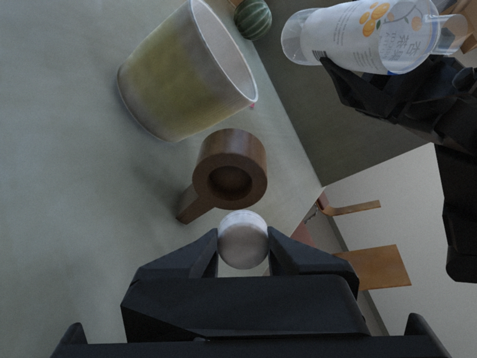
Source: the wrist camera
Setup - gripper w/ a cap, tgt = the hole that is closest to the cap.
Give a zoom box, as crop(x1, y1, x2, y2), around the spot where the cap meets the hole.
crop(170, 130, 340, 300)
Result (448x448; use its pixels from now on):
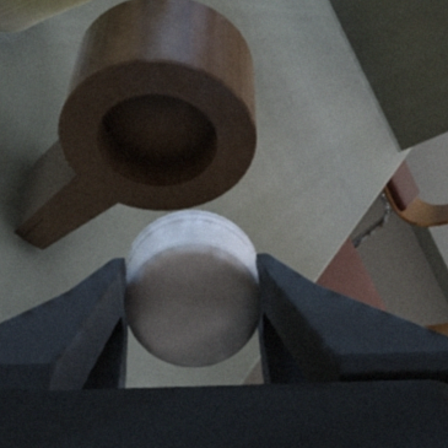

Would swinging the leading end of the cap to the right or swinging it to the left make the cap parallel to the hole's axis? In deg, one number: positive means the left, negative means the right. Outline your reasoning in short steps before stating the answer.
Leading end at (192, 273)
10 mm back along its center line: (192, 292)
If it were straight, that would be at (190, 307)
The difference has a component of 0.9 px to the right
At about 4.49 px/mm, that's 0.9 / 4.49 = 0.2 mm
Its back end leans asin(0.2 / 10) = 1° that way, so its leading end points to the left
=> -1

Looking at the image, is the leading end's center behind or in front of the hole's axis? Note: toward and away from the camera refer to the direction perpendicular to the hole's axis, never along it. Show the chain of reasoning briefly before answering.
Leading end at (192, 273), hole at (156, 142)
Gap along the axis ≈ 37.2 mm
Pushed straight in, it lands at (197, 165)
Its miss has a component of 20.2 px away from the viewer
Scale that way ≈ 2.79 px/mm
Offset = 20.2 / 2.79 = 7.2 mm
=> behind

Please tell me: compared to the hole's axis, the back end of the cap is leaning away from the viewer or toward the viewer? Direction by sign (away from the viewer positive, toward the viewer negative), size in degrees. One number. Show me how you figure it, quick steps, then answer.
If it were straight, the cap would be seen about 50° from end-on
It's seen about 25° from end-on
Its back end leans 50 - 25 = 25° toward the viewer, so its leading end points away from the viewer
=> -25
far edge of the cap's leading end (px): (187, 333)
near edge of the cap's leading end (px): (197, 209)
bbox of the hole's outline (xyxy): [96, 93, 217, 186]
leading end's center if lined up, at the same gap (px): (145, 248)
